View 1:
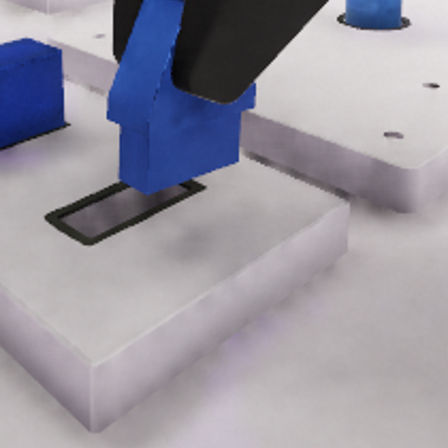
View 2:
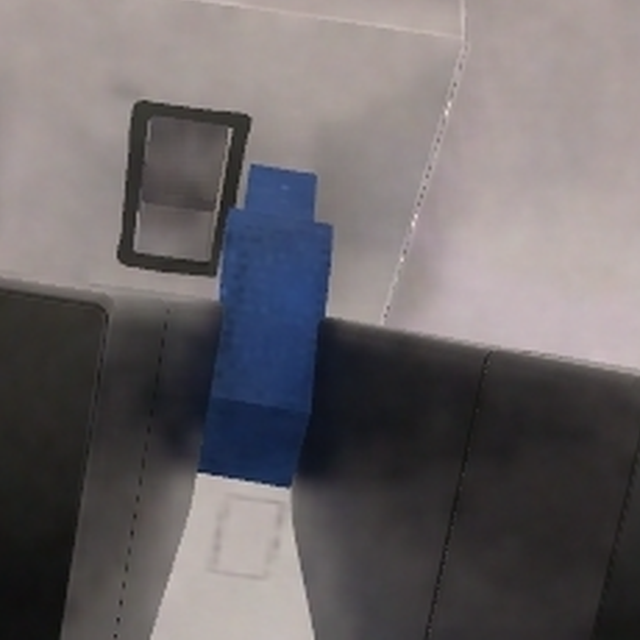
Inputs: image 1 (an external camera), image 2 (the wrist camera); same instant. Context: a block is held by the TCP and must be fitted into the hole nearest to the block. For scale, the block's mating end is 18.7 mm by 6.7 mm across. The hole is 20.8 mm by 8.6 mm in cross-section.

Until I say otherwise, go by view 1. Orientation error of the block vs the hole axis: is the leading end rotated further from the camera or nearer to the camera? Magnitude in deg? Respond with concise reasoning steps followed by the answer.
If it were straight, the block would be seen about 63° from end-on
It's seen about 67° from end-on
Its rear end leans 67 - 63 = 4° further from the camera, so its leading end points nearer to the camera
Answer: 4° nearer

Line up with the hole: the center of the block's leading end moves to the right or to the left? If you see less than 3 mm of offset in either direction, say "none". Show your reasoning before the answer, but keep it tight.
Leading end at (180, 170), hole at (127, 201)
Gap along the axis ≈ 7.6 mm
Pushed straight in, it lands at (180, 217)
Its miss has a component of 53.2 px to the right
Scale that way ≈ 6.57 px/mm
Offset = 53.2 / 6.57 = 8.1 mm
Answer: Left

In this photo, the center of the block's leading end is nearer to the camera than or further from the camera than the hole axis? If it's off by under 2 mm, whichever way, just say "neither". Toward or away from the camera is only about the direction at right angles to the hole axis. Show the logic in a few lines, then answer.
View 1: leading end at (180, 170), hole at (127, 201)
View 2: leading end at (268, 241), hole at (180, 194)
Let g be the gap along the axis, d the offset away from view 1's camera, and s the offset to the right in view 1
s ≈ 8.1 mm
In view 1 it looks 4.0 mm out along the axis: 0.87 g + 0.49 d - 0.02 s = 4.0
In view 2 it looks 3.4 mm out along the axis: 0.7 g - 0.48 d - 0.54 s = 3.4
Solving: g = 7.6 mm, d = -5.1 mm
Answer: Nearer

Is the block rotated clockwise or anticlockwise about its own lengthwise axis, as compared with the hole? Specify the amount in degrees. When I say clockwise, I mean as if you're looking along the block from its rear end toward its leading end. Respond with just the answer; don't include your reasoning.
1° clockwise

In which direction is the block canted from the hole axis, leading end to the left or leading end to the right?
Left

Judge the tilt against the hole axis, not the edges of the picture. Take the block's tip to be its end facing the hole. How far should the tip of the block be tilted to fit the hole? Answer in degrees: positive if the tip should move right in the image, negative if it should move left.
+3°
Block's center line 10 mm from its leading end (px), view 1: (183, 104)
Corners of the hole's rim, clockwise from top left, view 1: (54, 216), (158, 170), (193, 187), (89, 239)
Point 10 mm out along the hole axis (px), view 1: (126, 141)
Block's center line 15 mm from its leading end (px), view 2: (259, 349)
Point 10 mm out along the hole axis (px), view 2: (170, 264)
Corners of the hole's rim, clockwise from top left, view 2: (148, 113), (234, 126), (209, 268), (131, 257)
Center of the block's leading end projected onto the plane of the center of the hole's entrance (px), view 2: (272, 188)

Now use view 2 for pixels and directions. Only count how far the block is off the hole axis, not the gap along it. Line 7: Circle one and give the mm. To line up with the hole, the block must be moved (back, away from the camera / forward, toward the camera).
Back, away from the camera, 2.2 mm
